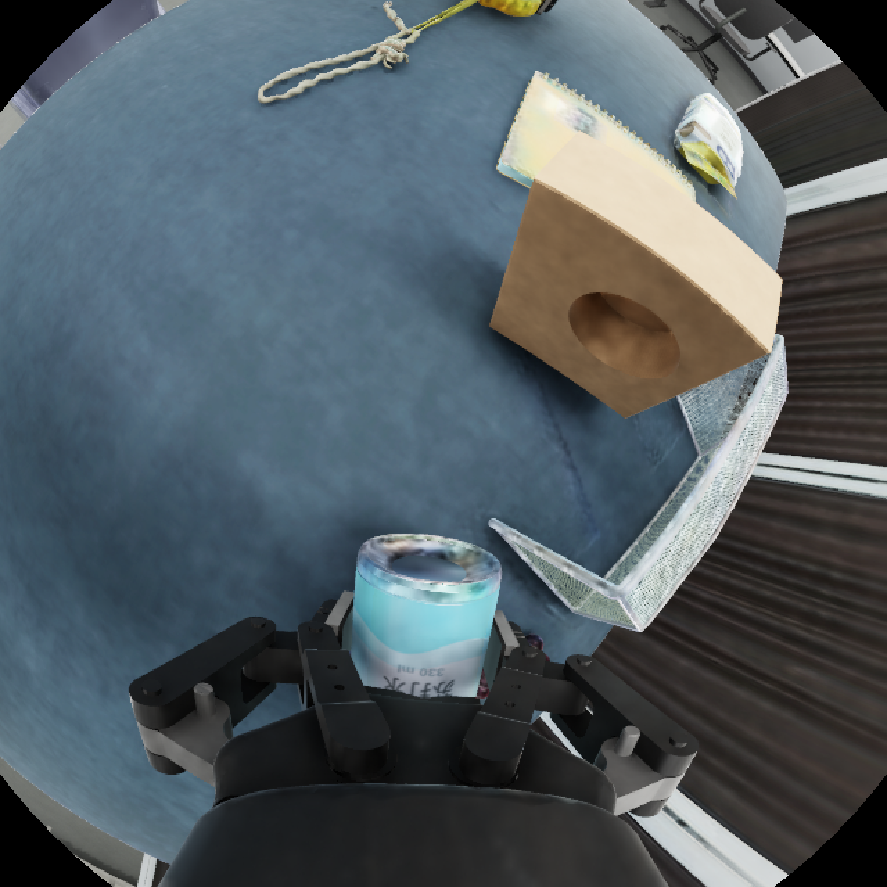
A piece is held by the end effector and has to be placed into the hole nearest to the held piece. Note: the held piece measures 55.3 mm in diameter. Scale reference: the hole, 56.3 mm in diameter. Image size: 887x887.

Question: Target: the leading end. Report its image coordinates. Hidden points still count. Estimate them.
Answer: (431, 554)
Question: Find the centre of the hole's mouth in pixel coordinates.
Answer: (622, 338)
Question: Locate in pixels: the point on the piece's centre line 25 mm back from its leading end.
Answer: (423, 611)
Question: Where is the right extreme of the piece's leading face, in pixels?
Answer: (501, 568)
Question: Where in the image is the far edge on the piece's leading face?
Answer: (441, 535)
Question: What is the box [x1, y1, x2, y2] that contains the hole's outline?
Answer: [568, 292, 680, 378]
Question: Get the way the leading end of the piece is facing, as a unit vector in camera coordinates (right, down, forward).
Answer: [0.13, -0.99, -0.05]
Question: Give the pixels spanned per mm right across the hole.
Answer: 2.2
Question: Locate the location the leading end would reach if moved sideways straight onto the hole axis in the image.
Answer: (477, 583)
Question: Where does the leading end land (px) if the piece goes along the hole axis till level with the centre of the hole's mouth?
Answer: (585, 310)
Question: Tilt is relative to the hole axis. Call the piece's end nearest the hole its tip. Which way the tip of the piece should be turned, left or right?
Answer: It should be turned to the right.
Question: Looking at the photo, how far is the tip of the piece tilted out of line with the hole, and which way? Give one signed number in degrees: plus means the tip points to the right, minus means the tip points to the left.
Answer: -24°
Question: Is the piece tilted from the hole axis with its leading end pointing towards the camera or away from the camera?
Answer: towards
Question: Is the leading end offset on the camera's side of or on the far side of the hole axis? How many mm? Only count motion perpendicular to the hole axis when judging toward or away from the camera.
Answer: 4 mm to the camera's side
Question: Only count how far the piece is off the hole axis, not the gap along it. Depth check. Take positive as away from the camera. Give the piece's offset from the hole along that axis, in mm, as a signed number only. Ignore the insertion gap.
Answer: -4
